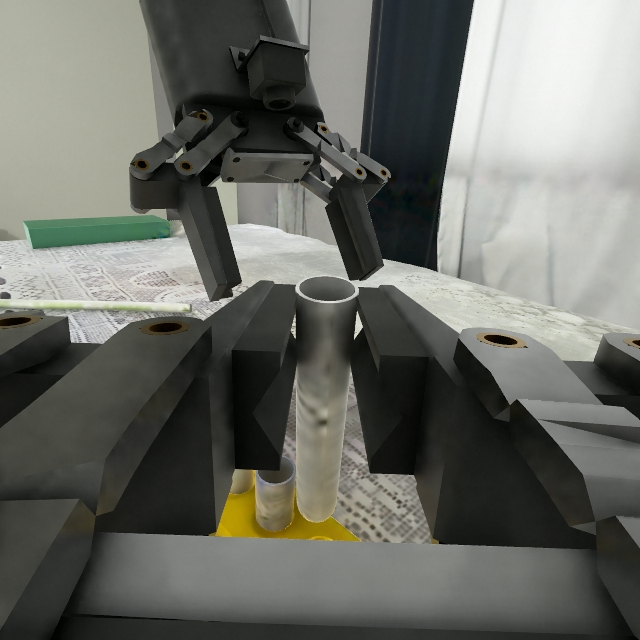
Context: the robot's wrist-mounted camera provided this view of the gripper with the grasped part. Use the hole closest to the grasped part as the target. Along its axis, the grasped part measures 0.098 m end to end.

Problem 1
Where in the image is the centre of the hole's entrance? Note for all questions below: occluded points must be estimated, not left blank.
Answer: (320, 555)
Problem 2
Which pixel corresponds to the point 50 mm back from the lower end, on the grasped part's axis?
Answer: (320, 418)
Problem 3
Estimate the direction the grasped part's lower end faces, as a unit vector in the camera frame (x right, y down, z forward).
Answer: [-0.04, 0.86, 0.51]
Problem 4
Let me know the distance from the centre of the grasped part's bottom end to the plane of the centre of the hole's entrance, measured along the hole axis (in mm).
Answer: 17.8 mm
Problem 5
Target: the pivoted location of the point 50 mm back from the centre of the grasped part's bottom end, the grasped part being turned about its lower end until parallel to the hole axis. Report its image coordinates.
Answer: (322, 404)
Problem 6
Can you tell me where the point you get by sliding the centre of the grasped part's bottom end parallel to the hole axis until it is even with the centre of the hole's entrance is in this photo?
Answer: (314, 539)
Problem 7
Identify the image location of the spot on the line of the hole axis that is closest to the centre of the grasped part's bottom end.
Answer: (323, 524)
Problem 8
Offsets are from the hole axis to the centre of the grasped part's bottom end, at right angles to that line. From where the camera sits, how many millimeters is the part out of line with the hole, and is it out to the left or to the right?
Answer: 3.1 mm, to the left
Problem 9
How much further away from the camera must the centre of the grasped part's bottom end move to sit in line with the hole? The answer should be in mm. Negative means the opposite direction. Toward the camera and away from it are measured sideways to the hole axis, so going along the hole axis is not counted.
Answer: -6.7
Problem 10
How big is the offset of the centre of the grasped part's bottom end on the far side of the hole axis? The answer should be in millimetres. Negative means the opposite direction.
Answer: +6.7
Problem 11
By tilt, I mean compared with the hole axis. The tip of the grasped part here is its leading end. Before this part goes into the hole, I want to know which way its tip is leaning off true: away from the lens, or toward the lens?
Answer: Away from the lens
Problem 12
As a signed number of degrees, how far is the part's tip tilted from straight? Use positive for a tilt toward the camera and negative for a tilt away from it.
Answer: -8.0°
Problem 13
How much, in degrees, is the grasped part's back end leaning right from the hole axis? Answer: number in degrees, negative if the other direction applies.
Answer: -0.3
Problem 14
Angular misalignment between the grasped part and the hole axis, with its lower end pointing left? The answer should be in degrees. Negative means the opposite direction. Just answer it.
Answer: -0.3
